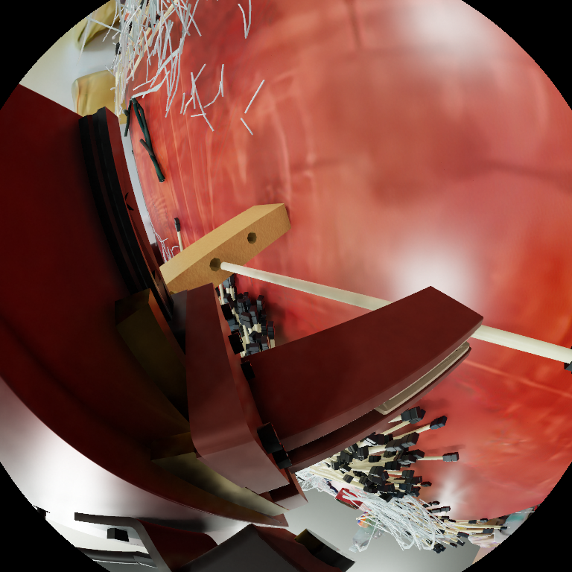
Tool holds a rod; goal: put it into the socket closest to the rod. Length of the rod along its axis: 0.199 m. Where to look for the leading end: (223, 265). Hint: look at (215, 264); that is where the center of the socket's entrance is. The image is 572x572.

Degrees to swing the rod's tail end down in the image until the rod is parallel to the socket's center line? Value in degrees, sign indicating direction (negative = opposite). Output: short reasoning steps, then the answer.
Leading end at (223, 265)
50 mm back along its center line: (282, 280)
If it were straight, that would be at (283, 278)
The difference has a component of 2.2 px down in the image
At about 2.09 px/mm, that's 2.2 / 2.09 = 1.1 mm
Its tail end leans asin(1.1 / 50) = 1° that way, so its leading end points up in the image
Answer: -1

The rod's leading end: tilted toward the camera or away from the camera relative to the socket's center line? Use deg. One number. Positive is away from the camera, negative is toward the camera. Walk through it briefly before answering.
Leading end at (223, 265)
50 mm back along its center line: (282, 280)
If it were straight, that would be at (283, 278)
The difference has a component of 0.0 px away from the camera
At about 1.34 px/mm, that's 0.0 / 1.34 = 0.0 mm
Its tail end leans asin(0.0 / 50) = 0° that way
Answer: 0
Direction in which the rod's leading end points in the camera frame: [-0.75, -0.20, 0.63]
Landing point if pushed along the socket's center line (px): (217, 264)
